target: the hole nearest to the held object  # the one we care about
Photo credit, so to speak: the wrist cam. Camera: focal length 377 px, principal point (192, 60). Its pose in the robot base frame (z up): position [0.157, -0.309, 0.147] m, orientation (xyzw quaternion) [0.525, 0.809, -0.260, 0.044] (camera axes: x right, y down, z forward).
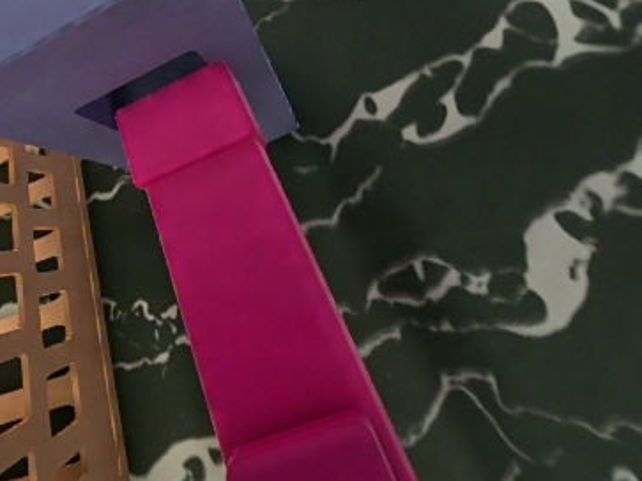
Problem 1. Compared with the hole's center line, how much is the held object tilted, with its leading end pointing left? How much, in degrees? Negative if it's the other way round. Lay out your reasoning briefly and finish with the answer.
Leading end at (178, 95)
50 mm back along its center line: (288, 391)
If it were straight, that would be at (287, 392)
The difference has a component of 1.2 px right
At about 6.96 px/mm, that's 1.2 / 6.96 = 0.2 mm
Its back end leans asin(0.2 / 50) = 0° that way
Answer: 0
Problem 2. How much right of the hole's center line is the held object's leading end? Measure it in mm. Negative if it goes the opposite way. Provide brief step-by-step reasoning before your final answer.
Leading end at (178, 95), hole at (151, 95)
Gap along the axis ≈ 2.1 mm
Pushed straight in, it lands at (175, 86)
Its miss has a component of 25.6 px right
Scale that way ≈ 4.78 px/mm
Offset = 25.6 / 4.78 = 5.4 mm
Answer: 5.4
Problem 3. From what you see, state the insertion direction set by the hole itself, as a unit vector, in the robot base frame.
[-0.66, -0.75, 0.00]
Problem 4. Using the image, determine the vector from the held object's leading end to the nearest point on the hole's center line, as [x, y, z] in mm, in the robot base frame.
[3.8, -3.4, 1.6]
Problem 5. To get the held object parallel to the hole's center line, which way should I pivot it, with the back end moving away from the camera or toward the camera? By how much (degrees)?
0°
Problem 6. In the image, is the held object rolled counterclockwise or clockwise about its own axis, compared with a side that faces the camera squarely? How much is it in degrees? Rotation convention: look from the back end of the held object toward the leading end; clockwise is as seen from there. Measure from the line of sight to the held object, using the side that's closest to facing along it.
counterclockwise, 13°
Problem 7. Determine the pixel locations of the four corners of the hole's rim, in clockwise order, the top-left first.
(70, 112), (193, 48), (221, 80), (118, 131)
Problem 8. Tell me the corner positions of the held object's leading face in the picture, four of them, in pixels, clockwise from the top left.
(111, 110), (221, 55), (238, 82), (144, 127)
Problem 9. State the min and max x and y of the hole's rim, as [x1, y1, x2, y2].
[70, 48, 221, 131]
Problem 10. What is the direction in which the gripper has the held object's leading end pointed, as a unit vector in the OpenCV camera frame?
[-0.33, -0.81, 0.48]
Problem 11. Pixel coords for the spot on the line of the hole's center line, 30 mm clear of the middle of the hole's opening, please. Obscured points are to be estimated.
(200, 245)
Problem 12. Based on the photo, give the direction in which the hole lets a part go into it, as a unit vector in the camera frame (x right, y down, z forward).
[-0.33, -0.81, 0.49]
